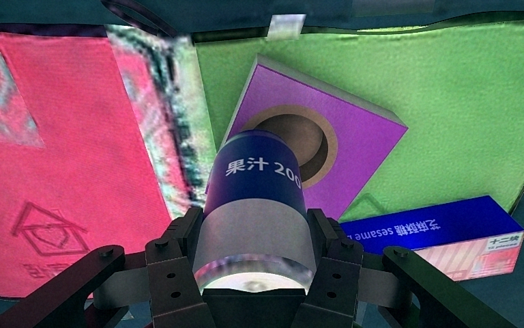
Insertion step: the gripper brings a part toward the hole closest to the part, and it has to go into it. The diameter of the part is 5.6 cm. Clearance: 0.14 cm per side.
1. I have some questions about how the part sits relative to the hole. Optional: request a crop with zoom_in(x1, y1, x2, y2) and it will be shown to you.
zoom_in(160, 38, 450, 328)
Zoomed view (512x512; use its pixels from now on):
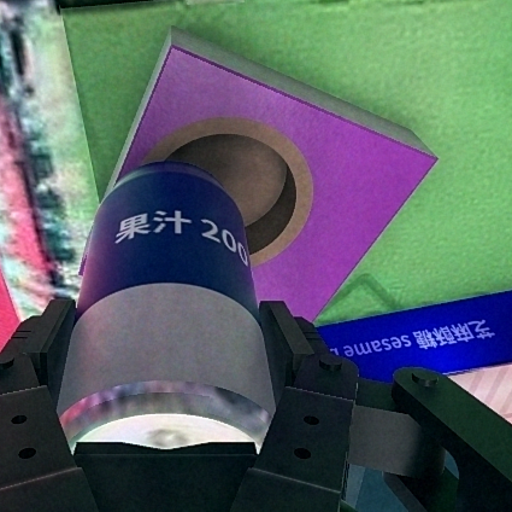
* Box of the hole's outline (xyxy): [148, 134, 296, 261]
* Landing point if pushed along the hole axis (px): [169, 207]
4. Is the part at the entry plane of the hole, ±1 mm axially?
No
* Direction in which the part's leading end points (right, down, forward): [-0.01, -0.61, 0.79]
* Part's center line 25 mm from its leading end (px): [168, 258]
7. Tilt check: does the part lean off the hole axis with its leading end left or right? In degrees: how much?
0°
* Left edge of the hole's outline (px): [148, 207]
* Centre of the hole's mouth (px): [222, 202]
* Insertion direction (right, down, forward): [-0.01, -0.55, 0.83]
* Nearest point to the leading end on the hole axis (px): [223, 210]
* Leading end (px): [168, 215]
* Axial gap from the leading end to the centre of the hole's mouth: 5.8 mm
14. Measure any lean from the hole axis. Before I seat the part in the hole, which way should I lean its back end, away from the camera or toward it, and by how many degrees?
Toward the camera, by 5 degrees.
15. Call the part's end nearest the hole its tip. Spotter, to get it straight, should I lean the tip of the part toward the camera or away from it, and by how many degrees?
Away from the camera, 5°
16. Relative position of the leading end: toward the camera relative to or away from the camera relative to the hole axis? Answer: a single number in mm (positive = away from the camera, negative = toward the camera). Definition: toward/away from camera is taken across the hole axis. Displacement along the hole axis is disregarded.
0.5
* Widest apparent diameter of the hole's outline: 149 px
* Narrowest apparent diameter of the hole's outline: 126 px
